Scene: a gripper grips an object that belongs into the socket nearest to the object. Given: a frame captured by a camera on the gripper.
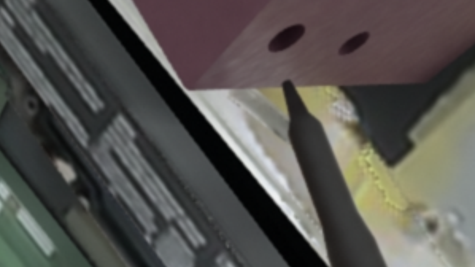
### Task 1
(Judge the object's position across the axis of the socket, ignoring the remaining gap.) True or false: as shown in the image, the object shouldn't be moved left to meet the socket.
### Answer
True

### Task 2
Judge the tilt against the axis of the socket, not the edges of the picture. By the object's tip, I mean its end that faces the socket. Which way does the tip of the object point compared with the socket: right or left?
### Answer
Right

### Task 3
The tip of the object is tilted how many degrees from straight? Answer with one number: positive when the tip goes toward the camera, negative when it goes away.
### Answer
-9°

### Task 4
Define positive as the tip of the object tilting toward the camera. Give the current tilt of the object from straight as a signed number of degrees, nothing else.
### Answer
-9

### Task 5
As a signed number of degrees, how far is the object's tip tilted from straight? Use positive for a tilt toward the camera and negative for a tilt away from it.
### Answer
-9°
